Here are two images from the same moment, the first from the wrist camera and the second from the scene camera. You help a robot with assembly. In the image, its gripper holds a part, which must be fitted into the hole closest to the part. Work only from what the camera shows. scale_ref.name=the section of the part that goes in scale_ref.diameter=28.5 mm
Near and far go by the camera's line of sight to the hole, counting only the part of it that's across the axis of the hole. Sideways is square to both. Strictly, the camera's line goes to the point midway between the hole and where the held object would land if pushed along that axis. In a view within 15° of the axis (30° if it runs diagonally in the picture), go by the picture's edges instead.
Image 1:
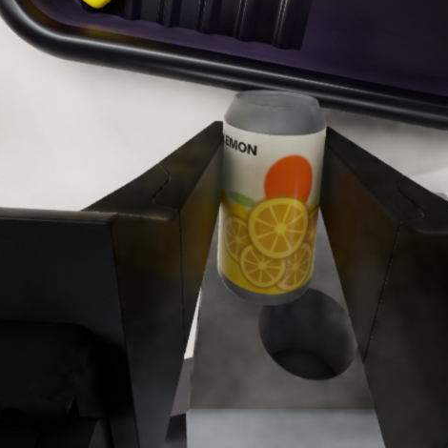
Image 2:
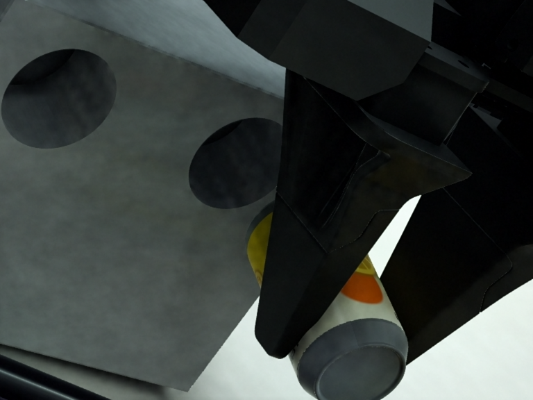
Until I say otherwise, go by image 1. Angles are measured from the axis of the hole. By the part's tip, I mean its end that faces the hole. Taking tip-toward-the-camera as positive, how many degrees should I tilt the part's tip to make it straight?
-7 degrees
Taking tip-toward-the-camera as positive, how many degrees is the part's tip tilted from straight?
7 degrees
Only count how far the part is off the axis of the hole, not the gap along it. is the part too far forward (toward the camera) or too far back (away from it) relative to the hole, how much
too far back, 1 mm
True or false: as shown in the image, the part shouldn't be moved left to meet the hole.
True
